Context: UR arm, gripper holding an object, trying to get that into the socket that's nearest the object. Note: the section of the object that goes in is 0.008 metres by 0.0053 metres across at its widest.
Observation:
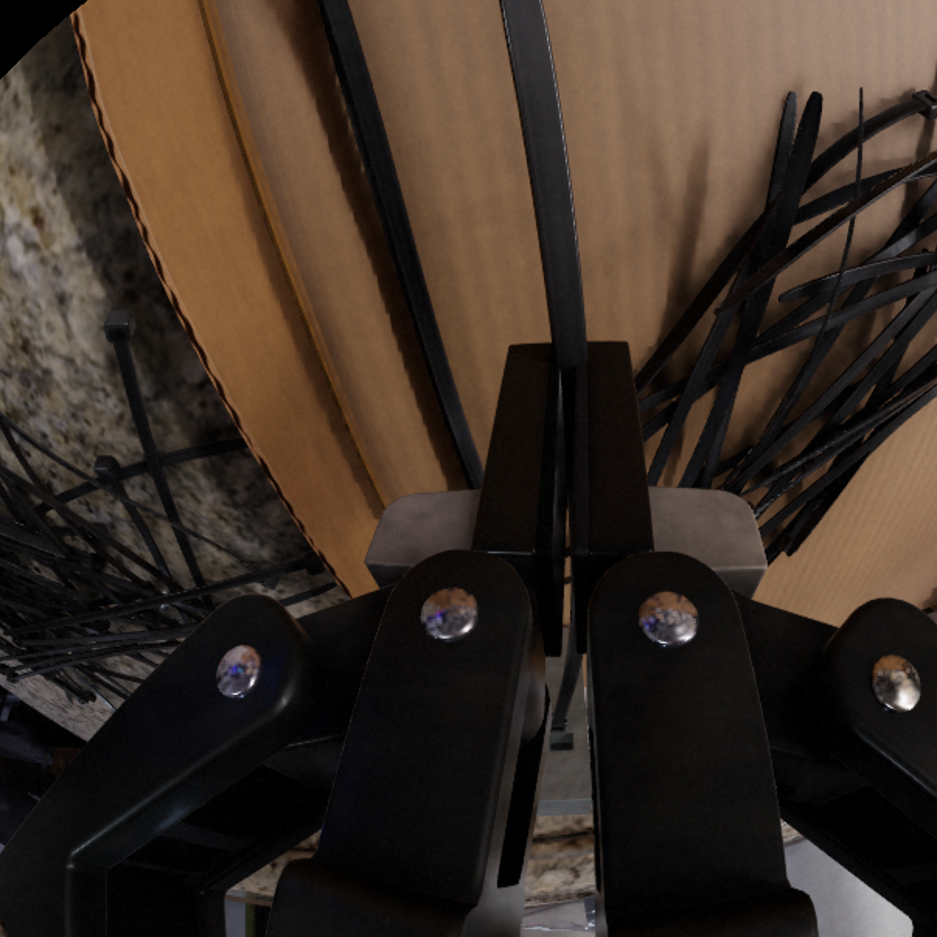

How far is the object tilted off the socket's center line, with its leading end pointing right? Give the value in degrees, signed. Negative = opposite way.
0
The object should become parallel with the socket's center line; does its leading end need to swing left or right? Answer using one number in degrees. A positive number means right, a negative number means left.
0
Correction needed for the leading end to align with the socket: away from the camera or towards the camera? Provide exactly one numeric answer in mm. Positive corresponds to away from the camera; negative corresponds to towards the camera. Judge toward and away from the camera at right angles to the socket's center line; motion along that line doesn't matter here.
2
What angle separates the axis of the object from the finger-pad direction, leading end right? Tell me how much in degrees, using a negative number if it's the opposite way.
-2
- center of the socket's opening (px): (561, 741)
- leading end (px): (555, 726)
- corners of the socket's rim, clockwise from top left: (548, 734), (573, 732), (574, 749), (549, 751)
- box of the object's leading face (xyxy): [544, 718, 566, 734]
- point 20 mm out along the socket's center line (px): (560, 724)
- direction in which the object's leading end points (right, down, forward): [0.07, 0.62, 0.78]
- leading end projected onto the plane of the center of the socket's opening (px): (556, 747)
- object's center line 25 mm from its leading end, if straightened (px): (553, 698)
